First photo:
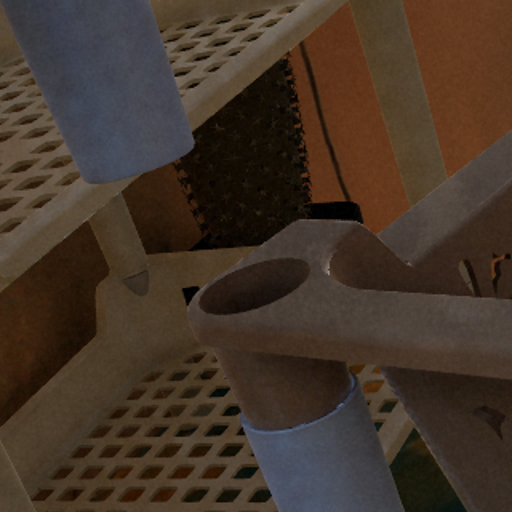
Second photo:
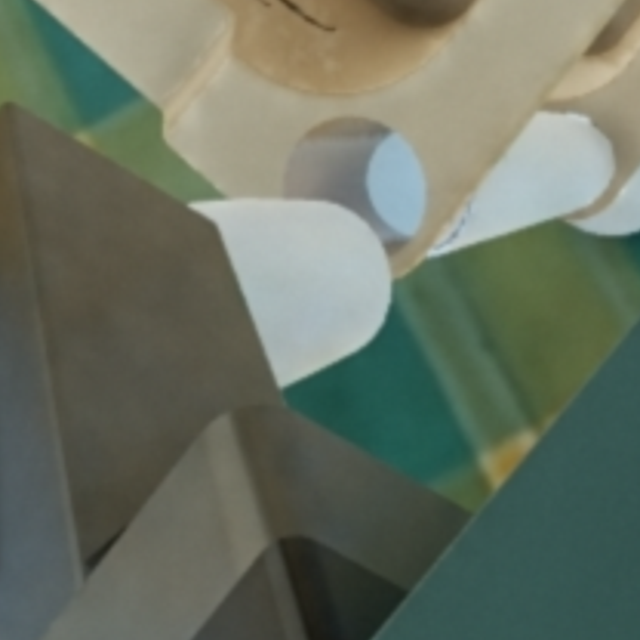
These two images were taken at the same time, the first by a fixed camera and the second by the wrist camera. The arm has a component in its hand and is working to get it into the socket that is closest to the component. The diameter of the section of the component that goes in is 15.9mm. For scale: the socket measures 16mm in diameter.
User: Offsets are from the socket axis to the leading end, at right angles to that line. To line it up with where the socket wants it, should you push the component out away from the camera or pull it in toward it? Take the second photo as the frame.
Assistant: Push out
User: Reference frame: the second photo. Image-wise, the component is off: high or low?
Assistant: Low
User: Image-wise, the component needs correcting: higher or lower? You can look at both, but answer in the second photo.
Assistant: Higher
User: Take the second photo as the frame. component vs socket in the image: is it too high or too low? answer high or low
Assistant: low
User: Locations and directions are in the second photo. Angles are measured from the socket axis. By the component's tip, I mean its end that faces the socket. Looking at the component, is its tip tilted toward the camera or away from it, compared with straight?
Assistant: toward
